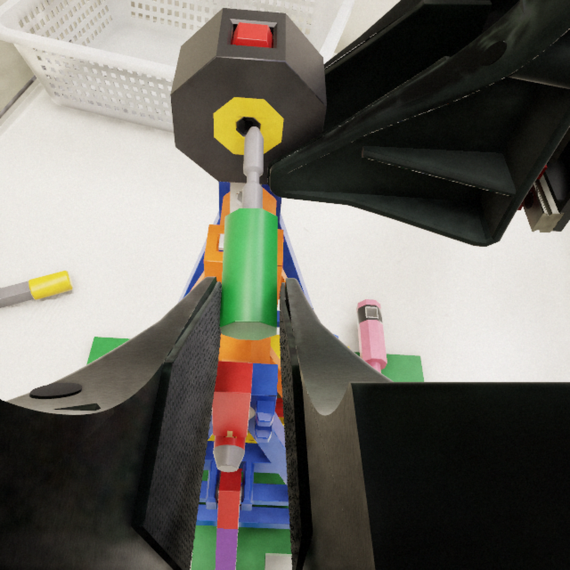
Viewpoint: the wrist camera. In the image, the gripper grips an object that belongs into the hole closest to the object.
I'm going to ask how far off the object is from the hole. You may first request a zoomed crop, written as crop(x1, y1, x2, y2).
crop(180, 80, 330, 230)
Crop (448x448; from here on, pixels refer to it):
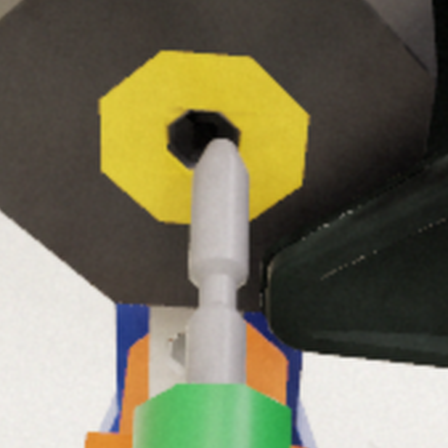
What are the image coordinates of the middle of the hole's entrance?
(203, 142)
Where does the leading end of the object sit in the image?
(221, 146)
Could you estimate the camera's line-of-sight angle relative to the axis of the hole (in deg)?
37°
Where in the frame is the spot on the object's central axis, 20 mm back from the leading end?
(217, 306)
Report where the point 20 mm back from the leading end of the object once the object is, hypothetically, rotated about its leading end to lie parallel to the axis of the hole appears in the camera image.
(215, 274)
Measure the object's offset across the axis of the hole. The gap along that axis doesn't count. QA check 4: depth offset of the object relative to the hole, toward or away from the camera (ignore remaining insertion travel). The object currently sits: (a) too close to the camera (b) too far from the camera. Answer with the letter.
a
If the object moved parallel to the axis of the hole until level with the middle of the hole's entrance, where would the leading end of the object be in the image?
(222, 126)
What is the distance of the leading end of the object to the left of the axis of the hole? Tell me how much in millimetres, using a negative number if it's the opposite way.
-1.9
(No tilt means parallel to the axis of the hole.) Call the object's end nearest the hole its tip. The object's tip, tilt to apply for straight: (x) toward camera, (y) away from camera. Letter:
y
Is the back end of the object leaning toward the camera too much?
No
